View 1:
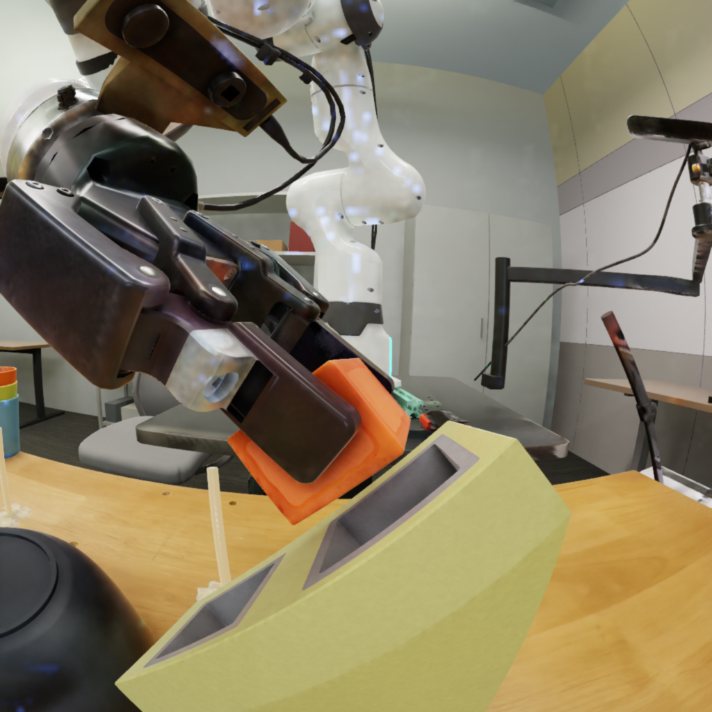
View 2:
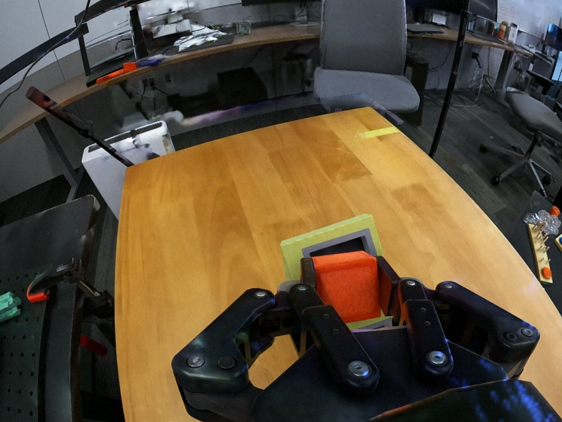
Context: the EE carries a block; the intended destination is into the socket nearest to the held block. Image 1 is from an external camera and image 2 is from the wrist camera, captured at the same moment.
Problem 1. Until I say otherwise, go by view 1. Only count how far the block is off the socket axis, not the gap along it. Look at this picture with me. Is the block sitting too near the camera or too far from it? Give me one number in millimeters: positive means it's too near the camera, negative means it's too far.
-7 mm
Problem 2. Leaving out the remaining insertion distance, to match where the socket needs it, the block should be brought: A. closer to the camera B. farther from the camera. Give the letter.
A
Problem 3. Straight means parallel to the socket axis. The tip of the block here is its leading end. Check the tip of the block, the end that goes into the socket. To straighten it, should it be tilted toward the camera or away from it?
Toward the camera
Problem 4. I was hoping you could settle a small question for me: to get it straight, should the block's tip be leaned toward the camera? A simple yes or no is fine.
Yes
